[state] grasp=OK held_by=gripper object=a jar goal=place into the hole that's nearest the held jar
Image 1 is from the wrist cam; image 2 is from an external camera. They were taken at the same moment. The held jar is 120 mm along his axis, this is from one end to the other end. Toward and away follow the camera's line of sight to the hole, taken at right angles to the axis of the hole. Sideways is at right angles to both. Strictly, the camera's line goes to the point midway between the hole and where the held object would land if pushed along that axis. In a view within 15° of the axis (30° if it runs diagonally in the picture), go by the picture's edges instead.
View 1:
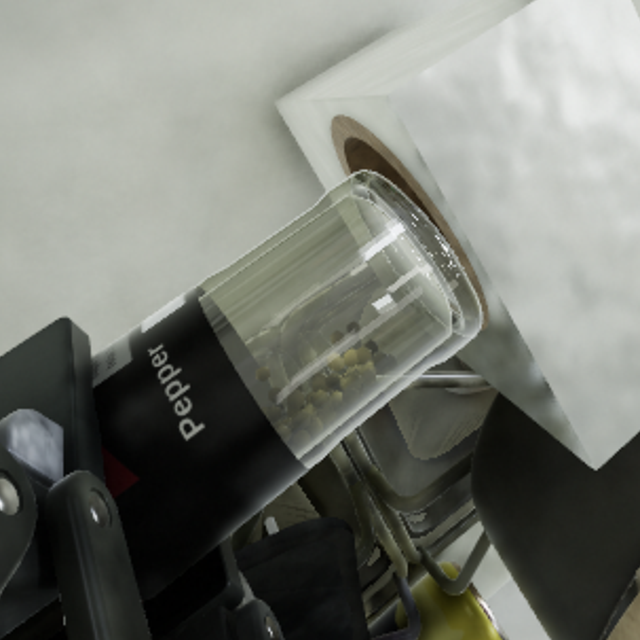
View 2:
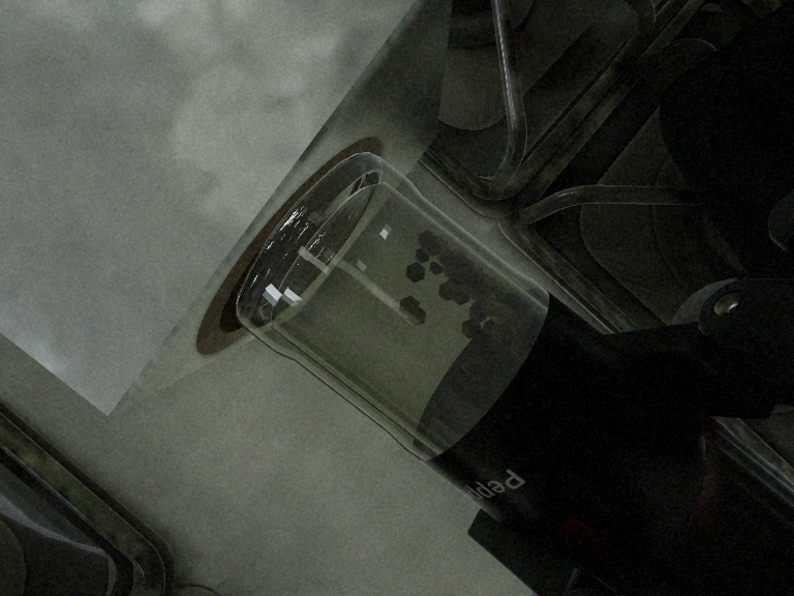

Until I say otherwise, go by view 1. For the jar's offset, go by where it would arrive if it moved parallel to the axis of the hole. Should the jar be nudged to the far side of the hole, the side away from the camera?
Yes

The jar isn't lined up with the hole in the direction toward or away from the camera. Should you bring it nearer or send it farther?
Farther

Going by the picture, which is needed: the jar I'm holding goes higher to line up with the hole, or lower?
higher

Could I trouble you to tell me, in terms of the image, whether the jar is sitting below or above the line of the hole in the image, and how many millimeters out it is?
Below, 6.7 mm
